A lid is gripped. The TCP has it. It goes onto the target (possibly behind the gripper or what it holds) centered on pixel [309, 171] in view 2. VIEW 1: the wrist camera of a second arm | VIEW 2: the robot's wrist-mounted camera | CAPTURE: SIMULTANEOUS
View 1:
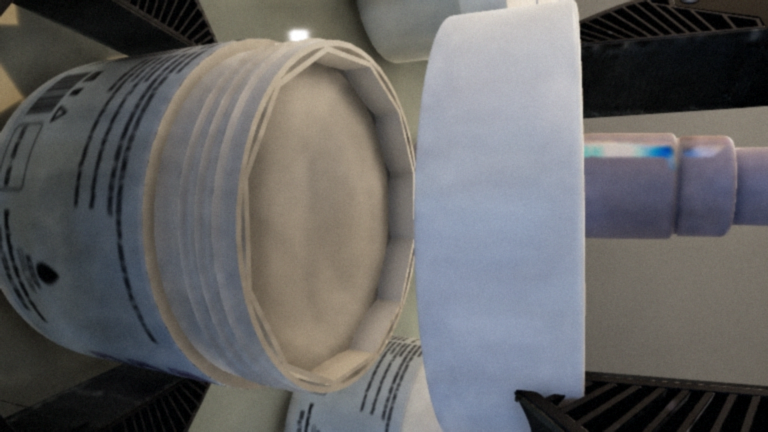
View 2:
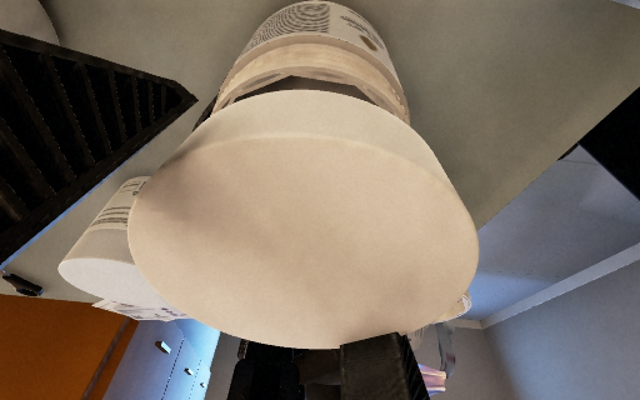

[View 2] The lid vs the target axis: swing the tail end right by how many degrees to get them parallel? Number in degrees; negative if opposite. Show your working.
Leading end at [308, 224]
20 mm back along its center line: [304, 268]
If it were straight, that would be at [305, 272]
The difference has a component of 1.1 px left
At about 3.02 px/mm, that's 1.1 / 3.02 = 0.4 mm
Its tail end leans asin(0.4 / 20) = 1° that way, so its leading end points right
Final answer: 1

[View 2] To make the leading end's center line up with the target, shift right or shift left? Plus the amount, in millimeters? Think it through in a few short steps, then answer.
Leading end at [308, 224], target at [309, 171]
Gap along the axis ≈ 32.3 mm
Pushed straight on, it lands at [313, 169]
Its miss has a component of 3.6 px right
Scale that way ≈ 2.12 px/mm
Offset = 3.6 / 2.12 = 1.7 mm
Final answer: 1.7 mm left

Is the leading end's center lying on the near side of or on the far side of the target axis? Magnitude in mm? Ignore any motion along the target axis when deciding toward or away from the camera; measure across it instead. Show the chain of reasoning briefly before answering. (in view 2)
View 2: leading end at [308, 224], target at [309, 171]
View 1: leading end at [466, 226], target at [353, 216]
Let g be the gap along the axis, d the offset away from view 2's camera, and s the offset to the right in view 2
s ≈ 1.7 mm
In view 2 it looks 20.6 mm out along the axis: 0.66 g + 0.75 d - 0.01 s = 20.6
In view 1 it looks 28.8 mm out along the axis: 0.87 g - 0.49 d + 0.08 s = 28.8
Solving: g = 32.4 mm, d = -1.0 mm
Final answer: 1.0 mm to the near side

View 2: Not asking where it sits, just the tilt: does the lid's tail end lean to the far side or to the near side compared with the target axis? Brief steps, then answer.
Leading end at [308, 224]
20 mm back along its center line: [304, 268]
If it were straight, that would be at [305, 272]
The difference has a component of 3.8 px to the near side
At about 1.41 px/mm, that's 3.8 / 1.41 = 2.7 mm
Its tail end leans asin(2.7 / 20) = 8° that way, so its leading end points to the far side
Final answer: near side
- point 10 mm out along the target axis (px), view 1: [385, 218]
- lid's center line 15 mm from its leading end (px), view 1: [527, 226]
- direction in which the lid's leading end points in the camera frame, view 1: [-0.95, 0.01, 0.32]
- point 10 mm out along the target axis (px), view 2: [308, 186]
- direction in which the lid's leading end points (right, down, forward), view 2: [0.04, -0.64, 0.77]
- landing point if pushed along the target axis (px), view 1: [355, 222]

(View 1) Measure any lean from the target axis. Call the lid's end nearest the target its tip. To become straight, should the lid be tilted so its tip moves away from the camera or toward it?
It should be tilted so its tip moves away from the camera.

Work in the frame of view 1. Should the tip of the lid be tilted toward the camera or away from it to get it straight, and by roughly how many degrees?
Away from the camera, 7°
